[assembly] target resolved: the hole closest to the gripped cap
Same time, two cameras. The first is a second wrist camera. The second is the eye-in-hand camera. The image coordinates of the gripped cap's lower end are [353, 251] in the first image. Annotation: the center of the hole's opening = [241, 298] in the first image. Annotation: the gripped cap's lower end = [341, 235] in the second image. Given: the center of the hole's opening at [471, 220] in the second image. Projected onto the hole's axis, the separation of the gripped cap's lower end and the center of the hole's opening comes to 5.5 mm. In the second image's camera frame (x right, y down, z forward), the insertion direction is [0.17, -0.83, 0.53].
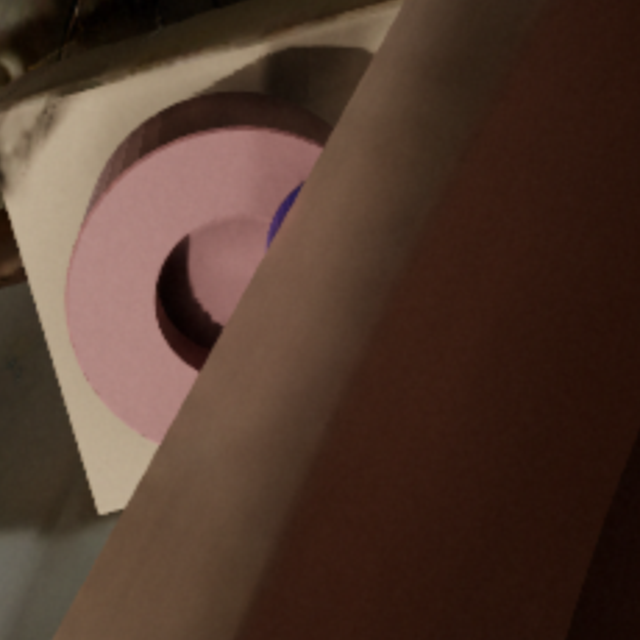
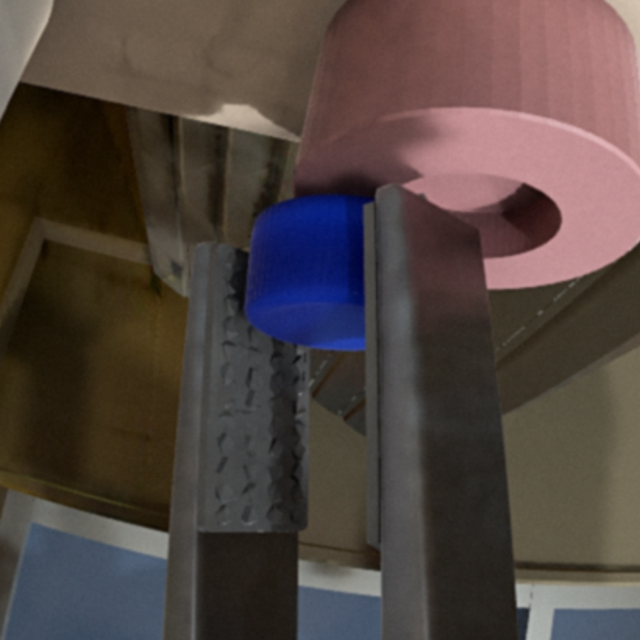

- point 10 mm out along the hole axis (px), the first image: [244, 323]
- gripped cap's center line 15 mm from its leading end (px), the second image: [336, 317]
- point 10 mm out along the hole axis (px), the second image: [467, 272]
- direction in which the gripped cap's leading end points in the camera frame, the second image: [0.07, -0.85, 0.52]
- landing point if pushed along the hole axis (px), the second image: [346, 208]
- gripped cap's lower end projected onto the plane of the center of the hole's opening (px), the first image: [347, 239]

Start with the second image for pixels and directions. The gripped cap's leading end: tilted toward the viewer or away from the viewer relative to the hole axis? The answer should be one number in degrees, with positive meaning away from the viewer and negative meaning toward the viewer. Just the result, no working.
-1.3

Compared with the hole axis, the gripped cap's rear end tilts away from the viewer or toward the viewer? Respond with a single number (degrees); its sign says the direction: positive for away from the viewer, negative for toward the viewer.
1.3

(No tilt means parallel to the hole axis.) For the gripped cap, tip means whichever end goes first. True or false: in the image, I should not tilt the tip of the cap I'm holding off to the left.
True

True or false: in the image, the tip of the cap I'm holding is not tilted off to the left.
False

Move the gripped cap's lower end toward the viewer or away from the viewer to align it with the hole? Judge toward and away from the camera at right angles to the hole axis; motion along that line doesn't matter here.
toward

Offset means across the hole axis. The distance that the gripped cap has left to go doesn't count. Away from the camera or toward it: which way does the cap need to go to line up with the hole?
toward

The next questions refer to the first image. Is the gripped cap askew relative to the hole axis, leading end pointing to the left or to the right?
right

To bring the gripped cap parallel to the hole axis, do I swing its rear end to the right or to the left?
right

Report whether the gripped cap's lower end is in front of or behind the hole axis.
in front

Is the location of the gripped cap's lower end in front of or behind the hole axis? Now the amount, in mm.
in front, 5.0 mm
